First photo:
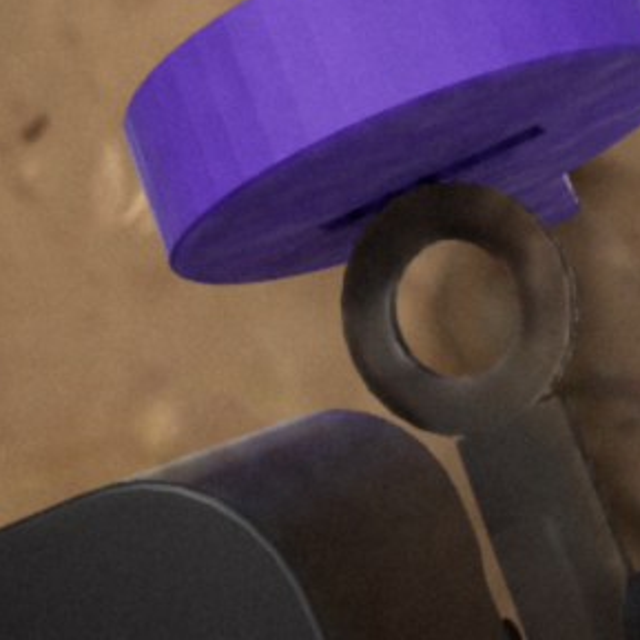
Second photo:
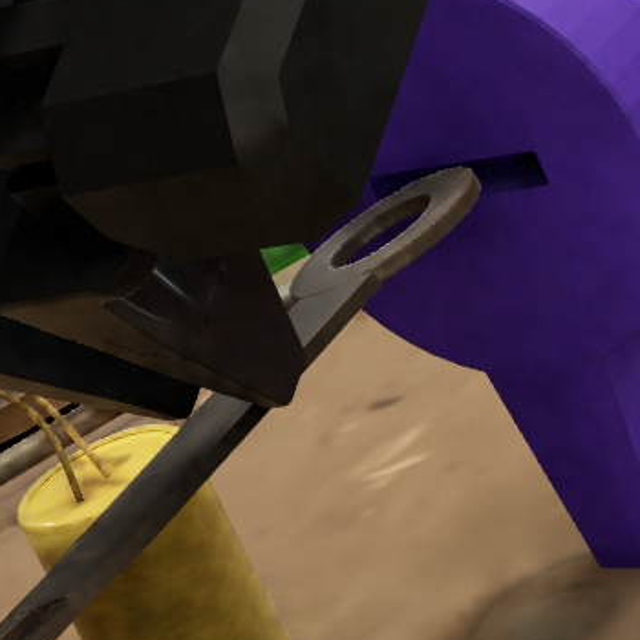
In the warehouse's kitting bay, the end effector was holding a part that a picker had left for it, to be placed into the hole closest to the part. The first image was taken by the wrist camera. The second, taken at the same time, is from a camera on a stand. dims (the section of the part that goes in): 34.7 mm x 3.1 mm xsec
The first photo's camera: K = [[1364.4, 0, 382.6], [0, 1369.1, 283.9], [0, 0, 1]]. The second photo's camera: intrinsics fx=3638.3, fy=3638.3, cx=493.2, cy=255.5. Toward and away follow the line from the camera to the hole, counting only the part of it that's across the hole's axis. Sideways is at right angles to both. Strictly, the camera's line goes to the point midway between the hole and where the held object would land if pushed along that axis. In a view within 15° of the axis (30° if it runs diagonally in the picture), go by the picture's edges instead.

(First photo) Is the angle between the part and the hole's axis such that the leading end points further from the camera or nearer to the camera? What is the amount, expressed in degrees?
nearer, 1.7°

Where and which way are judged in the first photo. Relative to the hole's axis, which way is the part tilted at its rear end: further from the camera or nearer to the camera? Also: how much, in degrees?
further, 1.7°

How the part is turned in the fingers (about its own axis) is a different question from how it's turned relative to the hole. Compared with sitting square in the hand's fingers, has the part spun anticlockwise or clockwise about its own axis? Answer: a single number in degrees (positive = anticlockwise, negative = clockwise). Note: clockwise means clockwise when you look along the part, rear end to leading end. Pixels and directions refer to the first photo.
10.1

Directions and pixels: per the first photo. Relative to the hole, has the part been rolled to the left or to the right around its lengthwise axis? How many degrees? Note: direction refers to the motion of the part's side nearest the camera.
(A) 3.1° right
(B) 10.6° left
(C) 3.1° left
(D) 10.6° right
B

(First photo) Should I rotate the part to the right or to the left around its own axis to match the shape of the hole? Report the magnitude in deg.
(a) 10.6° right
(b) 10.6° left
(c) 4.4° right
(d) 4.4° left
a

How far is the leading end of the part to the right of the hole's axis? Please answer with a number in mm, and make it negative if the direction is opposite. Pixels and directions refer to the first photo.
-3.7

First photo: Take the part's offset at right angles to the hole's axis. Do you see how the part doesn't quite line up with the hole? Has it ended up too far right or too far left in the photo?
It's ended up too far left.
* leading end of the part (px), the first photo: [409, 192]
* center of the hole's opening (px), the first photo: [429, 180]
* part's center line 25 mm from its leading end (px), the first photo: [466, 341]
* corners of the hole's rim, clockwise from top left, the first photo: [315, 227], [536, 124], [546, 131], [331, 231]
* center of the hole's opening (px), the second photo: [457, 181]
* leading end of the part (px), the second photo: [437, 180]
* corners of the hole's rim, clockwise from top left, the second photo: [366, 177], [534, 150], [549, 184], [382, 210]
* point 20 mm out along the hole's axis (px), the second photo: [403, 237]
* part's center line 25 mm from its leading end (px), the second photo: [369, 254]
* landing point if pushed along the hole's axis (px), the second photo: [439, 178]
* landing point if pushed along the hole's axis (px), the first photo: [408, 188]
